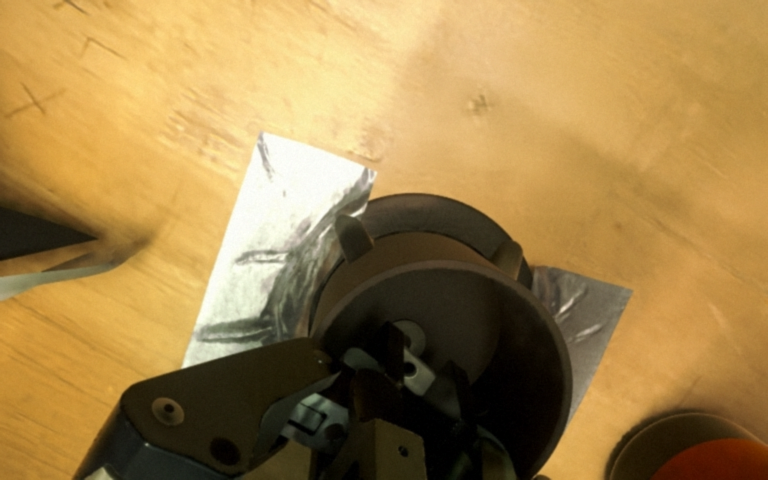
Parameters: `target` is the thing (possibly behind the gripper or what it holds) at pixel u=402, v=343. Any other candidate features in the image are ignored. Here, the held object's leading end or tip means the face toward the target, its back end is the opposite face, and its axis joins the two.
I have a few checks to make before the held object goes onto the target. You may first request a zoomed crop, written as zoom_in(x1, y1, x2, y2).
zoom_in(310, 260, 470, 420)
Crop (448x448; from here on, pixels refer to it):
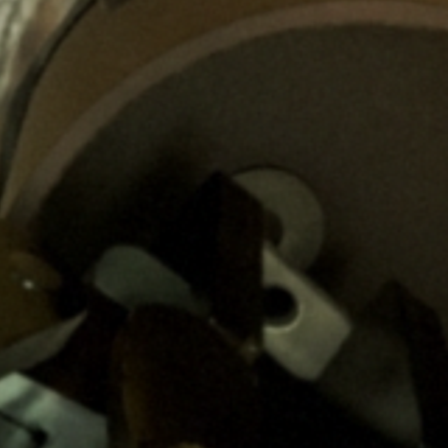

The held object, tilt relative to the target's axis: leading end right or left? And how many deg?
0 degrees

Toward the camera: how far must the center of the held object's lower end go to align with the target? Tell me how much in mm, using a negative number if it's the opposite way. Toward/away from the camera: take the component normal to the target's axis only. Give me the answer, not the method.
-3

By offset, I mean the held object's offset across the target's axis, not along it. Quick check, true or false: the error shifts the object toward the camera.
True
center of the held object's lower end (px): (273,297)
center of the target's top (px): (258,232)
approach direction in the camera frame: [-0.05, -0.18, 0.98]
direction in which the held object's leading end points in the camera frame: [-0.05, -0.18, 0.98]
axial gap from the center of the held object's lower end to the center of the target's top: 29 mm
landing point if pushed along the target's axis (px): (254,213)
